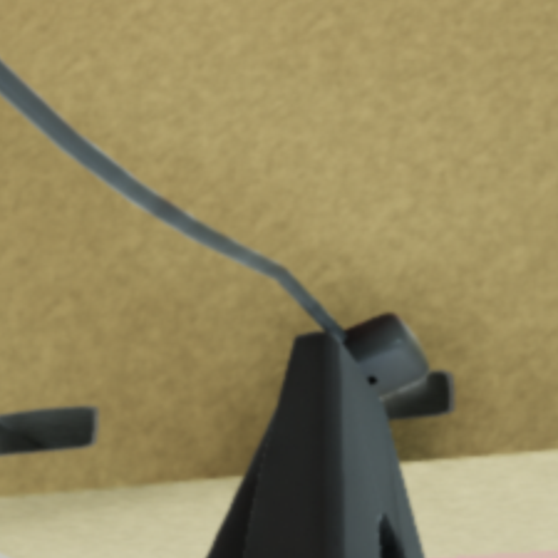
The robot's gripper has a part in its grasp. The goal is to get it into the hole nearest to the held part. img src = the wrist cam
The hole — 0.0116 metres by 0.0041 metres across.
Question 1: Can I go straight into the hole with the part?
No. Turn the part 18° clockwise, as seen from its tail end. Then guide it straight in.
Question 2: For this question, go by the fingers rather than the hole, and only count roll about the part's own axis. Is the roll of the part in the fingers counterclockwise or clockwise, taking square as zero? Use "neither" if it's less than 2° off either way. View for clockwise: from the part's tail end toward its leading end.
Counterclockwise
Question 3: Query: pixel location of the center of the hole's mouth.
(390, 396)
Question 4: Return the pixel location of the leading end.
(377, 383)
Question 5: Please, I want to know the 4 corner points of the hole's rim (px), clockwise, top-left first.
(331, 381), (448, 369), (450, 412), (332, 423)
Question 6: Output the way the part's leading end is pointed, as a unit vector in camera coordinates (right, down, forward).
[0.33, 0.50, 0.80]
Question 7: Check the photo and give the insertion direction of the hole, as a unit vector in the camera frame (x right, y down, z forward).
[0.32, 0.51, 0.80]
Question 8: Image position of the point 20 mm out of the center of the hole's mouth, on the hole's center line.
(329, 328)
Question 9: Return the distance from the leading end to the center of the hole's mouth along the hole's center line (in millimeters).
4 mm
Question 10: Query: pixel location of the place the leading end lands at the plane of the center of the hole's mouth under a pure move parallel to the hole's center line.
(388, 395)
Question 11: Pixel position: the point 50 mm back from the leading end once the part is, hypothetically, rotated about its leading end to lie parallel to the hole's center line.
(180, 160)
